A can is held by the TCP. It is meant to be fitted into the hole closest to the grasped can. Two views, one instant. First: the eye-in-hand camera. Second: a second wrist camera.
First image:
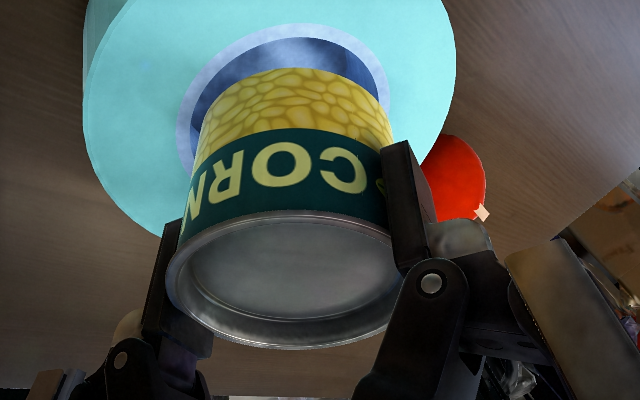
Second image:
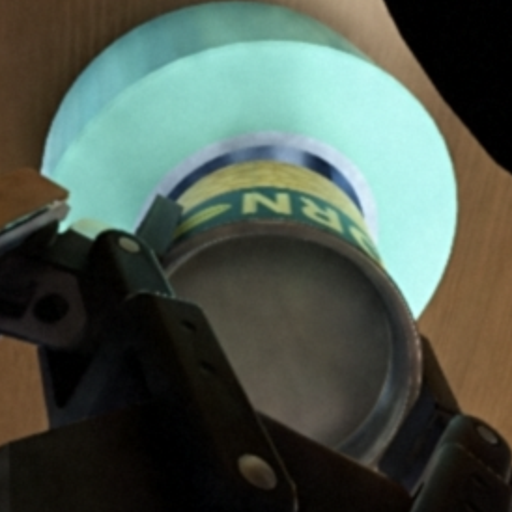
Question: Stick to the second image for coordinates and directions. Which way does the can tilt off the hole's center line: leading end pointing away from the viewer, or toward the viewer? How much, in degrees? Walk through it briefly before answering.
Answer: Leading end at (264,267)
50 mm back along its center line: (265,356)
If it were straight, that would be at (315,393)
The difference has a component of 46.6 px toward the viewer
At about 3.45 px/mm, that's 46.6 / 3.45 = 13.5 mm
Its rear end leans asin(13.5 / 50) = 16° that way, so its leading end points away from the viewer
So: 16 deg away
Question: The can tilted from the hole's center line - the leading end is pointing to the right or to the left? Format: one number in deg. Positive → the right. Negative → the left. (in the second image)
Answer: 8
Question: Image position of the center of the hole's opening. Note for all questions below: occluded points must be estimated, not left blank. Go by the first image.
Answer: (289,130)
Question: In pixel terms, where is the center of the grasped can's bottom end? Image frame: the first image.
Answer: (297,148)
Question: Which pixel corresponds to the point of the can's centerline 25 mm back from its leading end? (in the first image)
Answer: (297,204)
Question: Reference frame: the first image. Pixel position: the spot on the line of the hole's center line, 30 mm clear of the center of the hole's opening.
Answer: (316,185)
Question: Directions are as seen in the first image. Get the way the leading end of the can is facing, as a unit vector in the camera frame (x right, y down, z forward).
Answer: [-0.03, -0.75, 0.66]
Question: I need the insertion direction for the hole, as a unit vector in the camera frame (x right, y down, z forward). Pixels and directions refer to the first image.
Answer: [-0.32, -0.67, 0.67]
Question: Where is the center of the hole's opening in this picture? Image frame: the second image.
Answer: (258,248)
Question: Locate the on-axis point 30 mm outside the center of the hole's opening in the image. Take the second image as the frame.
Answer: (284,310)
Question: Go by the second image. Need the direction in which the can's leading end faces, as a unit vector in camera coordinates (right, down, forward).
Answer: [0.01, -0.14, 0.99]
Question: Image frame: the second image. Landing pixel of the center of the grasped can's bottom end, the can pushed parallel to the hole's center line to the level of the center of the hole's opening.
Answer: (256,249)
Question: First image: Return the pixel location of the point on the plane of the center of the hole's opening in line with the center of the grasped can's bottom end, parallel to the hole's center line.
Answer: (289,131)
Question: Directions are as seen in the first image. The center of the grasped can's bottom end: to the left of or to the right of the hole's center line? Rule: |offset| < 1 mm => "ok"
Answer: ok
